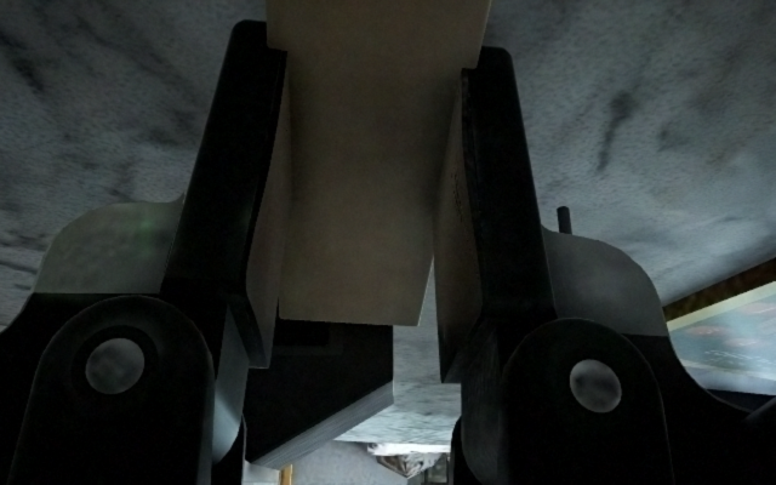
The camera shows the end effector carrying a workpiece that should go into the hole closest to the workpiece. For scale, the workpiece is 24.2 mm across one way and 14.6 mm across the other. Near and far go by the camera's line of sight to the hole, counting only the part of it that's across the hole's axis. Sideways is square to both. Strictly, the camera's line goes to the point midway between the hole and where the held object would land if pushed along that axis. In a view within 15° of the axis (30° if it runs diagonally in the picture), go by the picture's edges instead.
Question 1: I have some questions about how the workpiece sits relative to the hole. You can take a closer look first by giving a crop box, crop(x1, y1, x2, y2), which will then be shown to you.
crop(80, 0, 560, 480)
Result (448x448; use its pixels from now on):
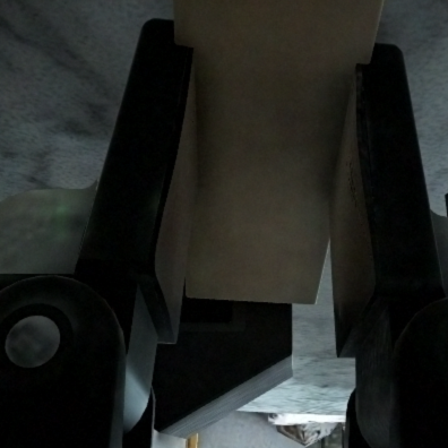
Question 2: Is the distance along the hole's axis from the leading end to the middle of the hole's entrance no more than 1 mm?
No
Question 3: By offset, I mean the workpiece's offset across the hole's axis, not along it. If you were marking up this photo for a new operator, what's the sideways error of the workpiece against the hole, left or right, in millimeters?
Right, 15.8 mm
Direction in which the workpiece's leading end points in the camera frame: [-0.10, 0.73, 0.68]
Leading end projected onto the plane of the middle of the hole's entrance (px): (256, 290)
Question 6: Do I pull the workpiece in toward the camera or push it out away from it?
Push it out away from the camera, 9.2 mm.
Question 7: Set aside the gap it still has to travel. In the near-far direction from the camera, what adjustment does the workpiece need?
Move it farther from the camera.
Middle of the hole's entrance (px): (172, 284)
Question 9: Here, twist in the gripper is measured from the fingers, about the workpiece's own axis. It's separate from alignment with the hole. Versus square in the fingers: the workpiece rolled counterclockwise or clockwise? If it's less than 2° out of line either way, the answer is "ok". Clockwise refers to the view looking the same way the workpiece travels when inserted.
ok
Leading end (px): (253, 273)
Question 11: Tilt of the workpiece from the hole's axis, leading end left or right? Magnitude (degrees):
Left, 16°
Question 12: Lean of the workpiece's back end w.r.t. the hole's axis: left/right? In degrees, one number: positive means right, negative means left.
+16
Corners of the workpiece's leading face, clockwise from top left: (195, 242), (312, 250), (316, 306), (185, 298)
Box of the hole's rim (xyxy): [106, 248, 235, 322]
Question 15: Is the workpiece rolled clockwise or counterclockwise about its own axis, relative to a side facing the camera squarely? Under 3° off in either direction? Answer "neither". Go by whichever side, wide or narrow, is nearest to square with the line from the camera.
neither
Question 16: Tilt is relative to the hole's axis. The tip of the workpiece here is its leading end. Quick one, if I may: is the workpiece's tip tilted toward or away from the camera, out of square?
Toward
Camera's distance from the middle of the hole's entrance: 11.6 cm
